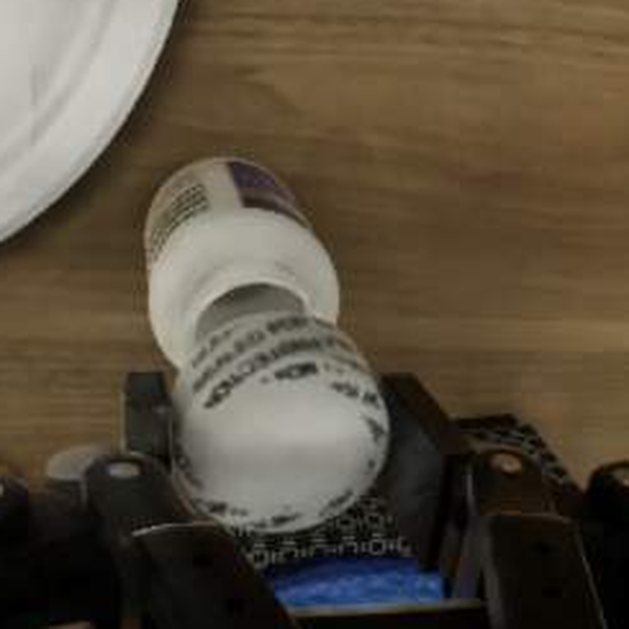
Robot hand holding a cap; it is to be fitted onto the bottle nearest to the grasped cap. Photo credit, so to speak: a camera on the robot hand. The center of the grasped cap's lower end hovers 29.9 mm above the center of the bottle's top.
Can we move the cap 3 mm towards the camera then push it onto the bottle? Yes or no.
No. That move goes the wrong way. Tilt the cap's rear end 7 degrees towards the camera, pivoting on its leading end. Shift the cap 3 mm away from the camera. Then slide it straight on.
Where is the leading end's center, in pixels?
(272, 395)
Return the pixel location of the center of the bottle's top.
(256, 343)
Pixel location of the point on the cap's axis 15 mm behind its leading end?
(285, 445)
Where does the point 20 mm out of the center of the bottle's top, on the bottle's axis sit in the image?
(269, 385)
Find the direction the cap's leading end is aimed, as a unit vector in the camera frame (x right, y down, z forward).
[-0.01, -0.54, 0.84]
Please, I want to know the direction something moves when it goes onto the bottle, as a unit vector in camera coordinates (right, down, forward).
[0.02, -0.43, 0.90]
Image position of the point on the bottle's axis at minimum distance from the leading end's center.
(276, 410)
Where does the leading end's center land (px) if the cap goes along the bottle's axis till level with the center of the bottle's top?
(252, 330)
